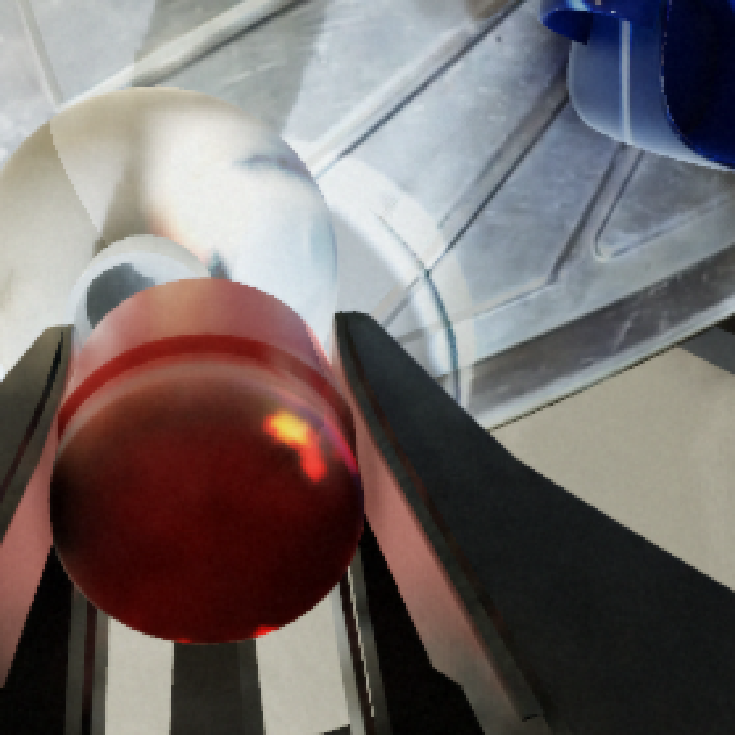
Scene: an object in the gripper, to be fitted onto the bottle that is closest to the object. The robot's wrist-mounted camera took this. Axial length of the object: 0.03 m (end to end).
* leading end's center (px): (203, 397)
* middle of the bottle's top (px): (140, 326)
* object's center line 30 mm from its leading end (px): (207, 531)
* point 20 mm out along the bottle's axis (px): (130, 365)
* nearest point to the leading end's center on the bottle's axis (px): (120, 401)
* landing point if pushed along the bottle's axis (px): (202, 323)
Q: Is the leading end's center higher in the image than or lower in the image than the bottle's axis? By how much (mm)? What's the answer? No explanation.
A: higher, 0.5 mm
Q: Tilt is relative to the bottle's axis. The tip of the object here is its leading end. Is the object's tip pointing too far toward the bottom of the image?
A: No
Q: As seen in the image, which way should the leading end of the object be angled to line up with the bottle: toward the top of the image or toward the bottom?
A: bottom
